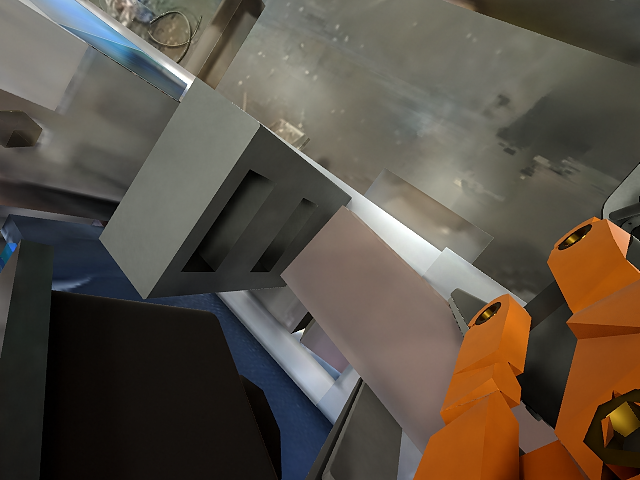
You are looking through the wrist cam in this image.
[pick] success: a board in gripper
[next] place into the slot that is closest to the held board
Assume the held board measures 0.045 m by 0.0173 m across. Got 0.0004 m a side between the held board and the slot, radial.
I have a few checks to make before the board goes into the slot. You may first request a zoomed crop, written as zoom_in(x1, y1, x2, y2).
zoom_in(210, 90, 520, 400)
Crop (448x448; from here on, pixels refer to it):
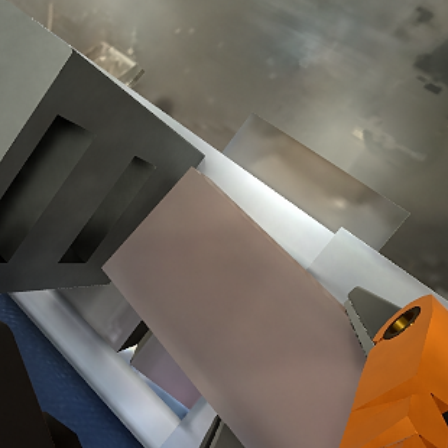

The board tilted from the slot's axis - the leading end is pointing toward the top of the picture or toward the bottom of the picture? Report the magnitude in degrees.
up, 6 deg

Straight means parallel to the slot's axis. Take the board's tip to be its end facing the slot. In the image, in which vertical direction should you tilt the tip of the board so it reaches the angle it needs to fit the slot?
Down

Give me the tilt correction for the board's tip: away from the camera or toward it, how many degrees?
Toward the camera, 2°

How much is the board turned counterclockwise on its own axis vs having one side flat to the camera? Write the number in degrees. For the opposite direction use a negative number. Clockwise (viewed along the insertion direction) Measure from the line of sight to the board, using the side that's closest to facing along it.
14

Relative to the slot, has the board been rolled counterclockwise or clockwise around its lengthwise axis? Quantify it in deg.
0 deg

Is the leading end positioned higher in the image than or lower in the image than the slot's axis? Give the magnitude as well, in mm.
higher, 8.8 mm
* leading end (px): (156, 222)
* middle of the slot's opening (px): (108, 213)
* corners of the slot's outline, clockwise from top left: (135, 155), (156, 166), (85, 263), (57, 263)
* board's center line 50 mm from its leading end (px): (261, 336)
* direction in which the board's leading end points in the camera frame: [-0.62, -0.67, 0.40]
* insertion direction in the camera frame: [-0.71, -0.61, 0.36]

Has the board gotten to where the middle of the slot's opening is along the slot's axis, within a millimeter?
no
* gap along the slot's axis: 16.4 mm
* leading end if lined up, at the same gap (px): (140, 242)
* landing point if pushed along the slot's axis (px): (123, 193)
